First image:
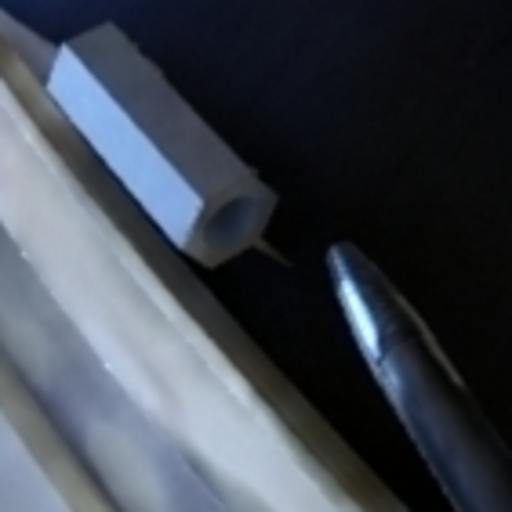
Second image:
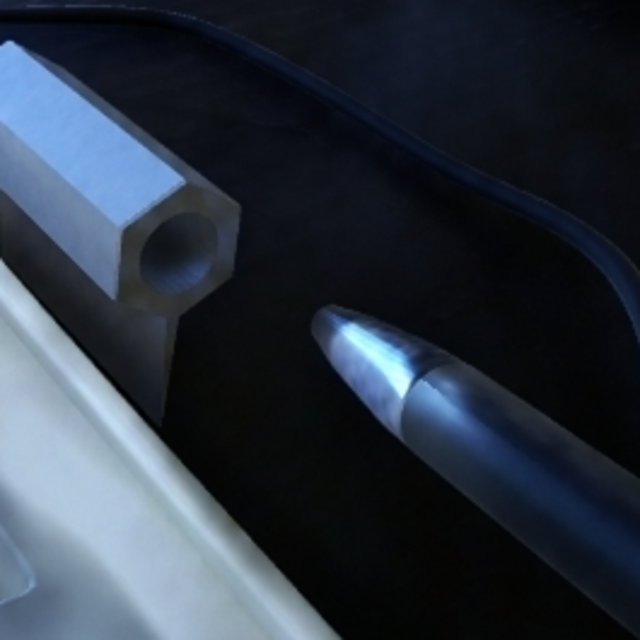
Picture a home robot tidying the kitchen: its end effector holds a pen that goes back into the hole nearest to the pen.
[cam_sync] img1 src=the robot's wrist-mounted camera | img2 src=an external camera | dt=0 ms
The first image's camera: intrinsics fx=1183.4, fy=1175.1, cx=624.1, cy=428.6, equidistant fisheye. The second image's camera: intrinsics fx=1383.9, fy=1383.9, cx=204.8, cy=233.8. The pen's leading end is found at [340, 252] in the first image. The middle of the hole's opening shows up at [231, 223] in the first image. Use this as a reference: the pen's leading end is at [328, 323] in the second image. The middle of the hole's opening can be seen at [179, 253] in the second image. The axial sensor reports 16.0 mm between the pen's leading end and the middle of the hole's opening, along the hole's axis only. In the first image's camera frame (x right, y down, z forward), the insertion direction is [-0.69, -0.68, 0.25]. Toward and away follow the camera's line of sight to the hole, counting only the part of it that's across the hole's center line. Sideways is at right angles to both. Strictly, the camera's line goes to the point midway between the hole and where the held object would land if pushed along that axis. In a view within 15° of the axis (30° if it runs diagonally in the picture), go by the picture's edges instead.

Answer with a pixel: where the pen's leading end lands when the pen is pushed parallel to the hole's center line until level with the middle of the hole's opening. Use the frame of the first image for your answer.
[276, 185]

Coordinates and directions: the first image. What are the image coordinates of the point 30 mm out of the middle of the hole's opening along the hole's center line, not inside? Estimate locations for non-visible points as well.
[355, 357]

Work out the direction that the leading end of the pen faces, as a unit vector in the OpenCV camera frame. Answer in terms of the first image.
[-0.53, -0.74, 0.41]

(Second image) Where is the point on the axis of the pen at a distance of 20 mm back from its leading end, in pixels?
[433, 402]

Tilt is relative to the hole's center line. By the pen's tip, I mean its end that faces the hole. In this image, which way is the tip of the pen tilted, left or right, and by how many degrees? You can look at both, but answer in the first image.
Right, 10 degrees

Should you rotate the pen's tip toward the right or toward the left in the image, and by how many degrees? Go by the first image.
Toward the left, 10°

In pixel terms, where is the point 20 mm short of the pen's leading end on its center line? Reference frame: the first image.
[402, 353]

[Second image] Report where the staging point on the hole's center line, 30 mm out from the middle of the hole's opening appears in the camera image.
[347, 401]

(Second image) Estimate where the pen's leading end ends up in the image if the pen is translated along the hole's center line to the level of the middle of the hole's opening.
[243, 253]

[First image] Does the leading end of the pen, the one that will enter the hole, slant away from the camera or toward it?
away

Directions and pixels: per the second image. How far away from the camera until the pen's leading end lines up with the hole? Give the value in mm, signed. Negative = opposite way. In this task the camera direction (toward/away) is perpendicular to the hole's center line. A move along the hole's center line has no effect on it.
-7.3

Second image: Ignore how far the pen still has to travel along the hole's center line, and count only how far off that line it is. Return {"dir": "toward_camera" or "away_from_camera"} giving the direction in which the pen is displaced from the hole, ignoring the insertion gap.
{"dir": "away_from_camera"}

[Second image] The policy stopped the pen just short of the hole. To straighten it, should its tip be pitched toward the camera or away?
Its tip should be pitched toward the camera.

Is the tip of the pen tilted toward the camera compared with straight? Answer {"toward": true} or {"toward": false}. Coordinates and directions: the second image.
{"toward": false}
